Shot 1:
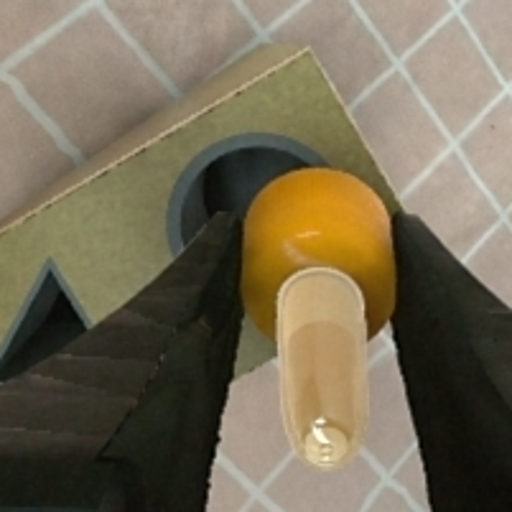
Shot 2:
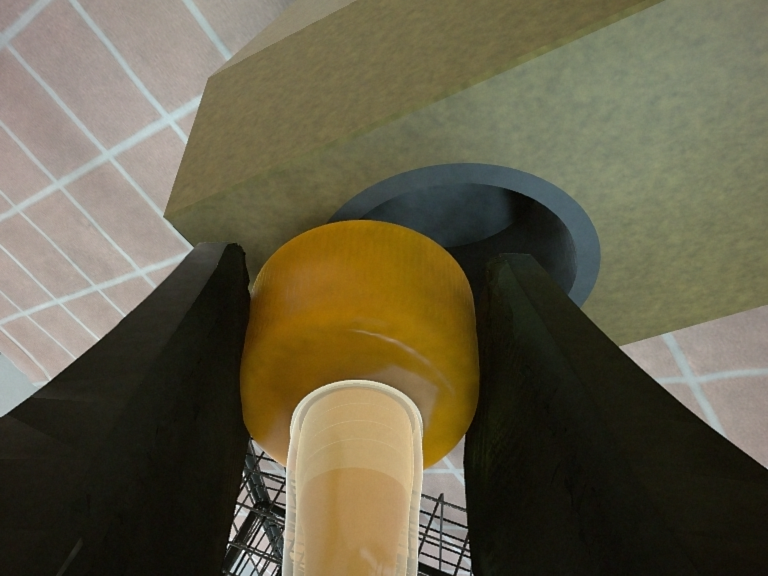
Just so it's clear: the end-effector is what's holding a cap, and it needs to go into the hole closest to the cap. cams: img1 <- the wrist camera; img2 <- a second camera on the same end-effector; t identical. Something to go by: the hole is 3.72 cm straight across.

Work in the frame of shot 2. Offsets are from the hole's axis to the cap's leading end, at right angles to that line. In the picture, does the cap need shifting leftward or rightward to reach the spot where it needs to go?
It needs shifting rightward.
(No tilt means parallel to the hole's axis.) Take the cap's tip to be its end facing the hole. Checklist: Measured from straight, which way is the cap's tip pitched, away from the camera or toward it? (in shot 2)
The tip is pitched 13° away from the camera.
